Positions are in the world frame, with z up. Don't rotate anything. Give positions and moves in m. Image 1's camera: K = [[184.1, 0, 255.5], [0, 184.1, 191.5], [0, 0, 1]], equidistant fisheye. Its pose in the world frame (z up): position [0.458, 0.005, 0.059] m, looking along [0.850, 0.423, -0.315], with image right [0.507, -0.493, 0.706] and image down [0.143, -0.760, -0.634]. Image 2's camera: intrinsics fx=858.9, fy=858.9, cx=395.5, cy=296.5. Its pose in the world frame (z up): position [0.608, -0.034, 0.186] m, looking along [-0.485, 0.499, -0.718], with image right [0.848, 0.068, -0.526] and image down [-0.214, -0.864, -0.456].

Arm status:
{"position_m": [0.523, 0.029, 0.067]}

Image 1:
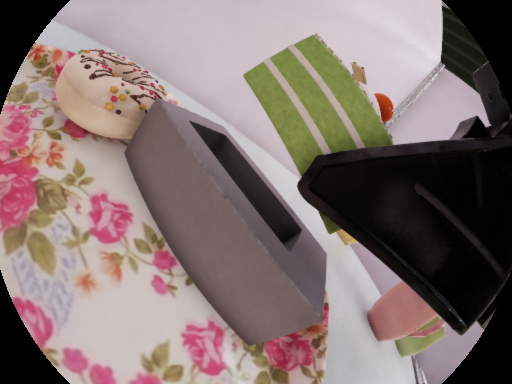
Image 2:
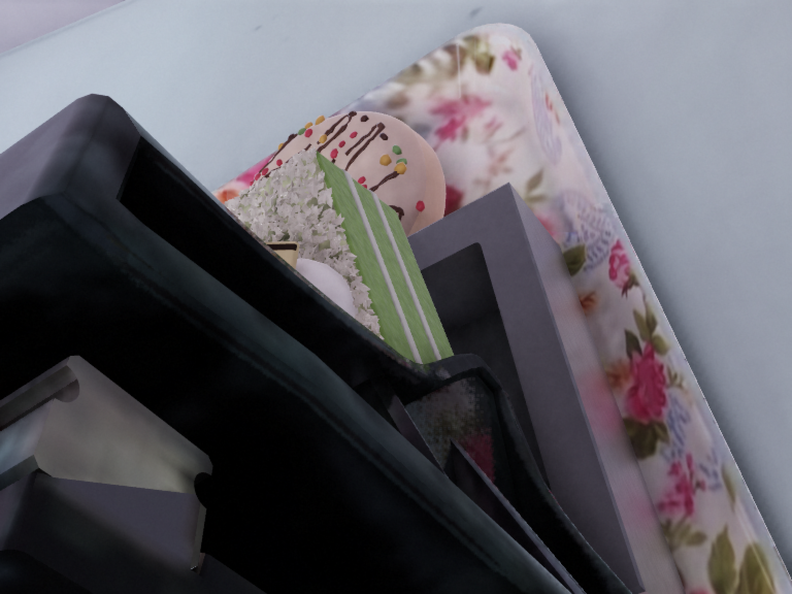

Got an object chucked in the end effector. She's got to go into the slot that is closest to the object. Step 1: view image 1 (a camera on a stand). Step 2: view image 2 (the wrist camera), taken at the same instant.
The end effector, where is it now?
[0.523, 0.029, 0.067]
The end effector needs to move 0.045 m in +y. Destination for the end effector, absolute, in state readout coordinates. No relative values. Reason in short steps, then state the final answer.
Now at [0.523, 0.029, 0.067]
Move by [0.000, 0.045, 0.000]
x: 0.523 + 0.000 = 0.523
y: 0.029 + 0.045 = 0.074
z: 0.067 + 0.000 = 0.067
So: [0.523, 0.074, 0.067]
